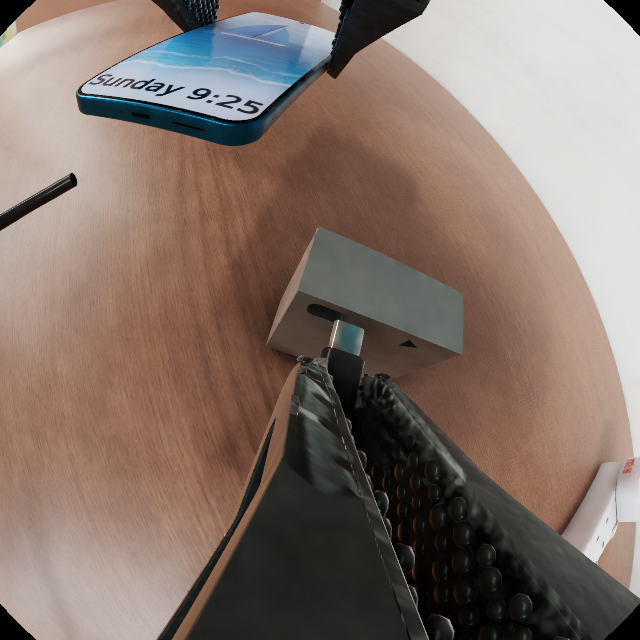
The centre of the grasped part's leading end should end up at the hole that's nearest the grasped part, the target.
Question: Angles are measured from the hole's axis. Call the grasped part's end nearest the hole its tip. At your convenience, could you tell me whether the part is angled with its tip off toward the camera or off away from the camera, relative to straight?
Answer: Toward

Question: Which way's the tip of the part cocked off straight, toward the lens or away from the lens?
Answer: Toward

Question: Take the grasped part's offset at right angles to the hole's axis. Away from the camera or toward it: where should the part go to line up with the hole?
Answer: Away from it

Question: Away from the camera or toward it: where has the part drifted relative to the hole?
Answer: Toward it
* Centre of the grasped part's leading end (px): [349, 325]
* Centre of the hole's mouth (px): [327, 314]
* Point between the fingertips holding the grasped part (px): [339, 387]
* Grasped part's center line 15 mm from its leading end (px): [336, 381]

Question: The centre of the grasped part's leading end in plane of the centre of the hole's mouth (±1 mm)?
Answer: No
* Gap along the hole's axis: 3 mm
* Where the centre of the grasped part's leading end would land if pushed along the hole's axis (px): [352, 313]
